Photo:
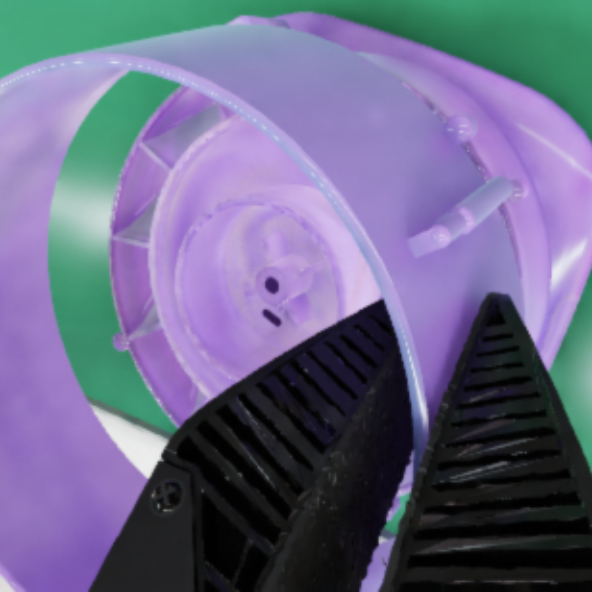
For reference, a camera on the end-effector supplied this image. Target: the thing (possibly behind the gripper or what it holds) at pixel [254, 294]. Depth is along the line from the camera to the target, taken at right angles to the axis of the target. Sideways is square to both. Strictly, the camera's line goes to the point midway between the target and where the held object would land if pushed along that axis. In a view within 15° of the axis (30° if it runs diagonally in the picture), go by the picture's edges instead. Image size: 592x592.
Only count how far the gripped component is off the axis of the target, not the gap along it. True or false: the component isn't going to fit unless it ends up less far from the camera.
False
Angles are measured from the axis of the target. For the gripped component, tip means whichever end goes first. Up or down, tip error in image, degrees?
Up 3°
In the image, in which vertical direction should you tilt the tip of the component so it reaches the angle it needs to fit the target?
Down
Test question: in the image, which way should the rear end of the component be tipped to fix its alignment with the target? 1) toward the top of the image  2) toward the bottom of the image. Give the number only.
1
